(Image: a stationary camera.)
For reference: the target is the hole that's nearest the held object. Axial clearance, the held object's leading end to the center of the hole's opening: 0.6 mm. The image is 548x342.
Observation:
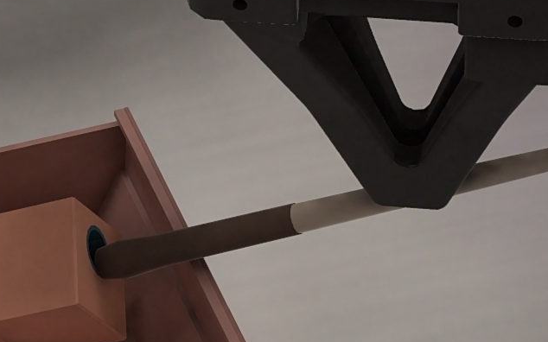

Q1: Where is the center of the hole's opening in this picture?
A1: [98, 251]

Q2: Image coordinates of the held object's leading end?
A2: [102, 264]

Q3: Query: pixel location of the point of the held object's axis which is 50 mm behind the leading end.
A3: [317, 214]

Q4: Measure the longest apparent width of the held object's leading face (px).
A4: 34 px

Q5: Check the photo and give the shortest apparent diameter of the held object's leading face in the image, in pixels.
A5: 15 px

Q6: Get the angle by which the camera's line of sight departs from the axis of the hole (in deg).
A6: 67 degrees

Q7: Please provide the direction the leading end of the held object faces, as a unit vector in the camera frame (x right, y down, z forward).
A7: [-0.88, 0.21, 0.43]

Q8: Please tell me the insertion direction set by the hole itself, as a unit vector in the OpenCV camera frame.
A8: [-0.91, 0.20, 0.37]

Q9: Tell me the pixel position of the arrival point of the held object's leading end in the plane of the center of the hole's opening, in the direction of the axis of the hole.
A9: [99, 264]

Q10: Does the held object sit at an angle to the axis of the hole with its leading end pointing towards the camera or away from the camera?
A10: away

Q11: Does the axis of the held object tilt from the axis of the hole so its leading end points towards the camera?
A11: no

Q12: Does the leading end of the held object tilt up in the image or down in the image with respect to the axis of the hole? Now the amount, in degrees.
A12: down, 1 degree

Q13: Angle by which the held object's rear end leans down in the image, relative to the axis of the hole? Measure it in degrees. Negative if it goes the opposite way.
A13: -1
